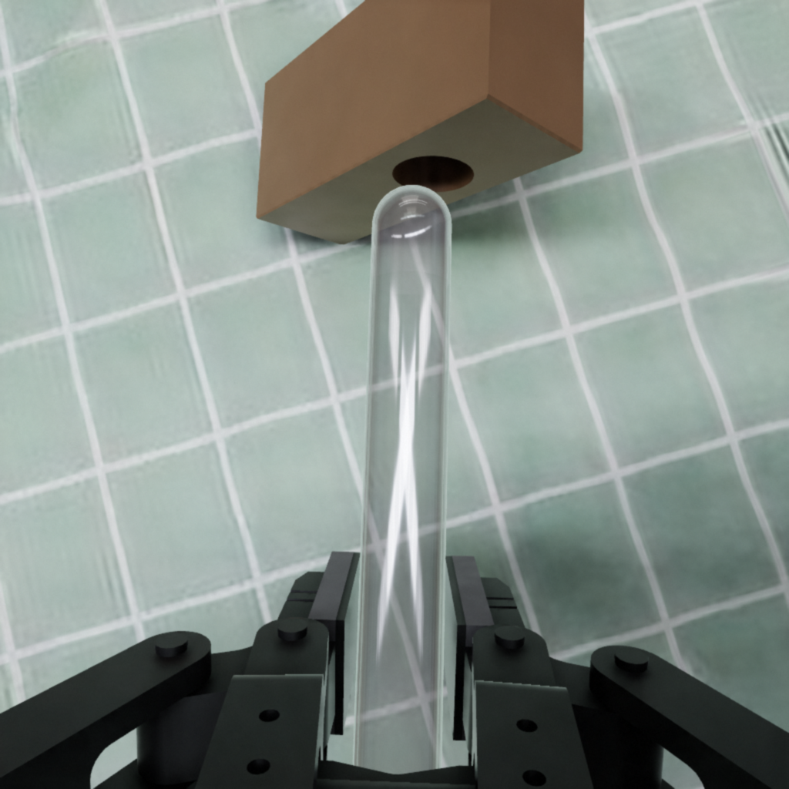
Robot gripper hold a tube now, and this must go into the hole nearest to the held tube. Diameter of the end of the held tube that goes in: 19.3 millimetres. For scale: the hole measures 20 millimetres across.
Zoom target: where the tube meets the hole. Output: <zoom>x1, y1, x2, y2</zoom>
<zoom>210, 110, 570, 470</zoom>
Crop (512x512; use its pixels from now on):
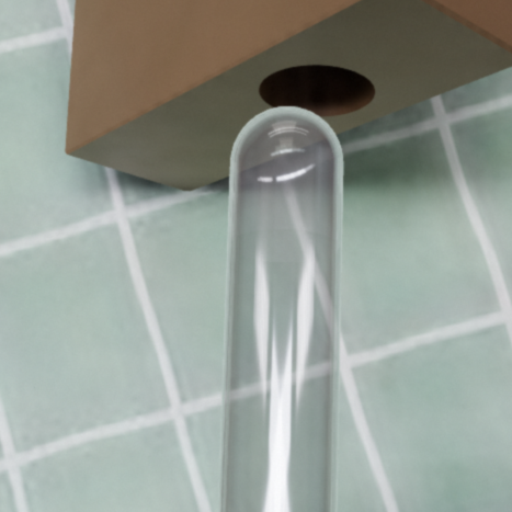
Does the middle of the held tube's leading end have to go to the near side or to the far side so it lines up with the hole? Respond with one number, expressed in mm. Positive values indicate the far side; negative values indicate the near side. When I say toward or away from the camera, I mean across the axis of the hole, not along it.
0.2
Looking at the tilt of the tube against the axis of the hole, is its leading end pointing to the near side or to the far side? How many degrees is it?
far side, 1.5°
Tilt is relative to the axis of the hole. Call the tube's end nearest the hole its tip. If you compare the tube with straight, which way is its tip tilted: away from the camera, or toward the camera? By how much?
Away from the camera, 1.5 degrees
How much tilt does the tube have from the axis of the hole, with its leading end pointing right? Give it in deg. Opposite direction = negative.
-0.8
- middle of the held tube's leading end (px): [288, 112]
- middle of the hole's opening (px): [316, 92]
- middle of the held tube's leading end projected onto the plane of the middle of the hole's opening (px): [289, 91]
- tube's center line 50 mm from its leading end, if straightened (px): [276, 399]
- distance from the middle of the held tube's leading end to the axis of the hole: 4.8 mm
